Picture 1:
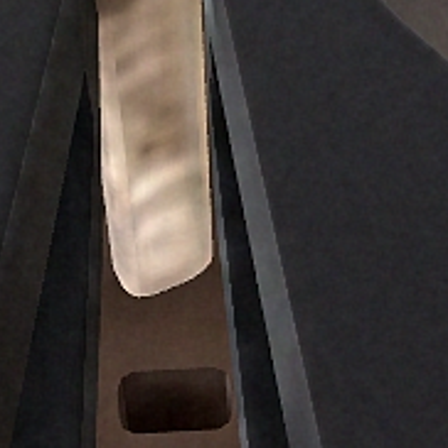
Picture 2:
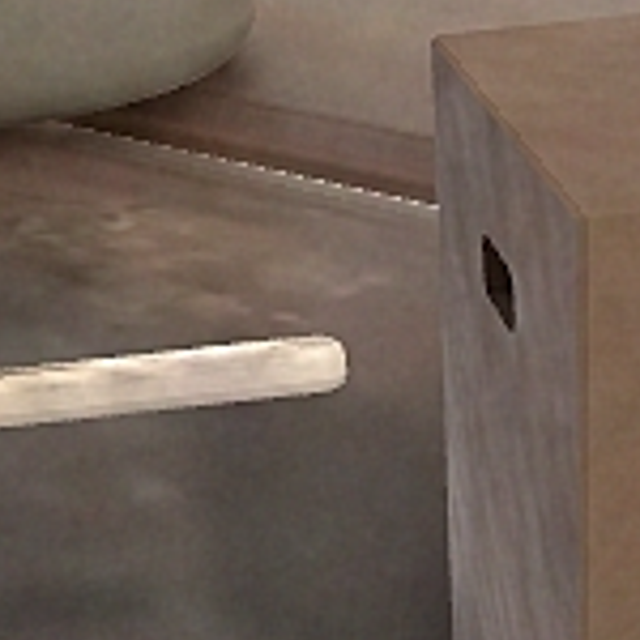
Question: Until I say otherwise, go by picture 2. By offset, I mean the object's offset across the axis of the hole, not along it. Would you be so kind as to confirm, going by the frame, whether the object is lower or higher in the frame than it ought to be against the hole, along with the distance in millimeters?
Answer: Lower, 5.0 mm
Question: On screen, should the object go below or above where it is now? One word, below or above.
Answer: above
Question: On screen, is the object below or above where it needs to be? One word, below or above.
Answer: below
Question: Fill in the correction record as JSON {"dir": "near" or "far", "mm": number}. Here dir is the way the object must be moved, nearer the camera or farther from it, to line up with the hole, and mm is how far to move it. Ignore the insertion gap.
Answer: {"dir": "near", "mm": 2.4}
